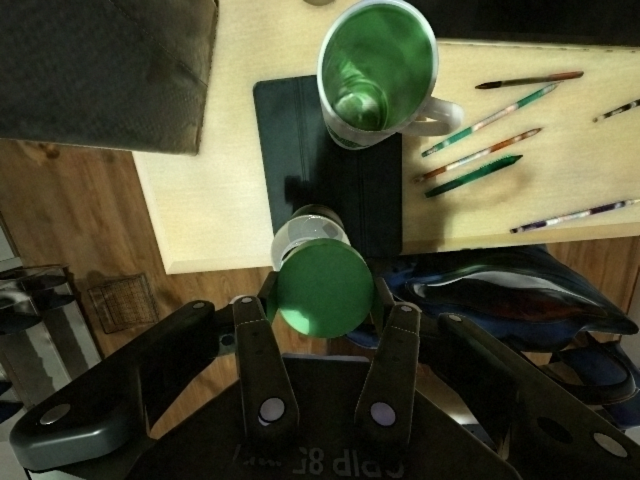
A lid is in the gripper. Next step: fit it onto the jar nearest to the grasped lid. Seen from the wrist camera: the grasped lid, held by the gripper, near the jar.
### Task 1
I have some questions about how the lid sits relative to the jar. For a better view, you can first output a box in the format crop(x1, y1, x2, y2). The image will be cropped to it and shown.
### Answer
crop(230, 170, 400, 340)
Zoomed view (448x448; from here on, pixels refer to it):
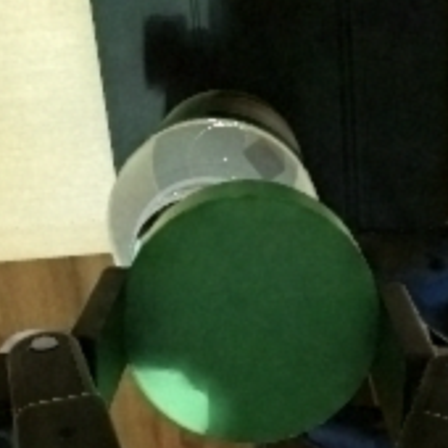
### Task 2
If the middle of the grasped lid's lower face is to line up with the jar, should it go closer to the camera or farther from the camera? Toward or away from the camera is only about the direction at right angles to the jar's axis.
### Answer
Farther
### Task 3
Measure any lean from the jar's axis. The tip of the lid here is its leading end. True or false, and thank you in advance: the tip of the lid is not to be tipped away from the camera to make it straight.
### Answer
True
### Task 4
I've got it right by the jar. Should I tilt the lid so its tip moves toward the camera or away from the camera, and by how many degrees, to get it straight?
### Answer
Tip toward the camera, 5°
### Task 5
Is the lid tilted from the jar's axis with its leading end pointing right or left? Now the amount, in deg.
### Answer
0 degrees
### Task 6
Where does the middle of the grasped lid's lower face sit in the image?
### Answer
x=248, y=296
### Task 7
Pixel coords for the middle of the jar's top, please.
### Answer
x=205, y=269
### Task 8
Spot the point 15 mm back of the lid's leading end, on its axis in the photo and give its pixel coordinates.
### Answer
x=249, y=318
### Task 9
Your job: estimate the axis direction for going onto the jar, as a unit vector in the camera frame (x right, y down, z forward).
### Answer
[0.03, -0.25, 0.97]
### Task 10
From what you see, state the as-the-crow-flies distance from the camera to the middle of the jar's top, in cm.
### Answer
19.7 cm
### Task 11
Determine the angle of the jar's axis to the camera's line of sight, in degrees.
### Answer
23 degrees
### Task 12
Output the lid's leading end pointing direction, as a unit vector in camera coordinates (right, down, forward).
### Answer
[0.01, -0.16, 0.99]
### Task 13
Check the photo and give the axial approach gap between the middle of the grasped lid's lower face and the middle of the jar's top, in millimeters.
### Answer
37 mm
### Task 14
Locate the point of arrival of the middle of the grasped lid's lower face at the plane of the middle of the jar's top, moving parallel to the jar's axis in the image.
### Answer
x=249, y=245
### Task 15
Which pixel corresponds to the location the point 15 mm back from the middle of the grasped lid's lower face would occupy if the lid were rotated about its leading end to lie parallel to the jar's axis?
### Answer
x=247, y=324
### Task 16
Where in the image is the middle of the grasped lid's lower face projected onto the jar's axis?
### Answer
x=194, y=325
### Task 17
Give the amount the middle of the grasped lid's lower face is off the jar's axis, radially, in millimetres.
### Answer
16 mm
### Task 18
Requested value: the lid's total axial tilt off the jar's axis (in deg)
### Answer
5 degrees
